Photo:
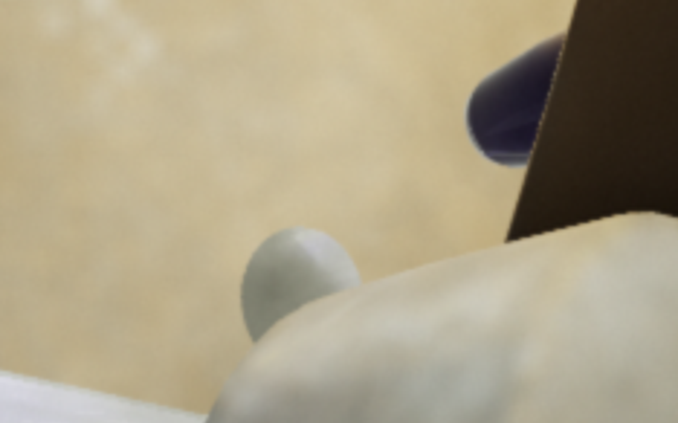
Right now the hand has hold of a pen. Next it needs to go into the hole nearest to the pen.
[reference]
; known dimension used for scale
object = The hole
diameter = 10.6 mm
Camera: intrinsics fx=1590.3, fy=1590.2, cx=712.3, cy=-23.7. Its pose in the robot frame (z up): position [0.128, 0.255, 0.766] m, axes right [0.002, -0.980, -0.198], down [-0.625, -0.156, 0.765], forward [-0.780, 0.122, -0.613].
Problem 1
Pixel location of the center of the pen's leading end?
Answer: [488, 126]
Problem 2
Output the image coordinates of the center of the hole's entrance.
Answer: [304, 299]
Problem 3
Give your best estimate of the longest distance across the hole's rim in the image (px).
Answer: 147 px
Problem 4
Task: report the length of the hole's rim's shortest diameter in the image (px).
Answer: 122 px
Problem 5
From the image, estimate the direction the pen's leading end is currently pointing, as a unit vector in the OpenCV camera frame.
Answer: [-0.76, 0.28, 0.59]
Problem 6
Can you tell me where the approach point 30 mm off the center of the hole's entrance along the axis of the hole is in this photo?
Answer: [592, 218]
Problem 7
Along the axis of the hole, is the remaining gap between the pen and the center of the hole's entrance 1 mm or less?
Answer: No
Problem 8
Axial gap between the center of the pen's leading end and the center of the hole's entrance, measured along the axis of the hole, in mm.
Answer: 27 mm
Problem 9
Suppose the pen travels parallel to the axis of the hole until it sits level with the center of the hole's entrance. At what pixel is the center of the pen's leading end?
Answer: [236, 214]
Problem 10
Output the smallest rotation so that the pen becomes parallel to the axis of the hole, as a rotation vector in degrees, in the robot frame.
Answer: [0, 0, 1]
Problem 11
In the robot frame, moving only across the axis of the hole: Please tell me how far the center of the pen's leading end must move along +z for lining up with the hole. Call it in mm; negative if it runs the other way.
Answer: +3
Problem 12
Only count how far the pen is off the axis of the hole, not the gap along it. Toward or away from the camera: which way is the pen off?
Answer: Toward the camera
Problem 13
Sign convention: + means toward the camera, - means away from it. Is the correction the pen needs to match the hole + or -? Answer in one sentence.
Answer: The correction is -.
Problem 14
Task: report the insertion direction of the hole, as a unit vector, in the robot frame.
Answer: [-0.65, 0.76, 0.00]
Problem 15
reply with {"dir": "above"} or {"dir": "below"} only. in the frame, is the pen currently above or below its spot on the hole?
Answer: {"dir": "above"}
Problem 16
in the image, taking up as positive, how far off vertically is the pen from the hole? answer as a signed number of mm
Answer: +7 mm
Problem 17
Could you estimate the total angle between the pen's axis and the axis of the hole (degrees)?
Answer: 1°
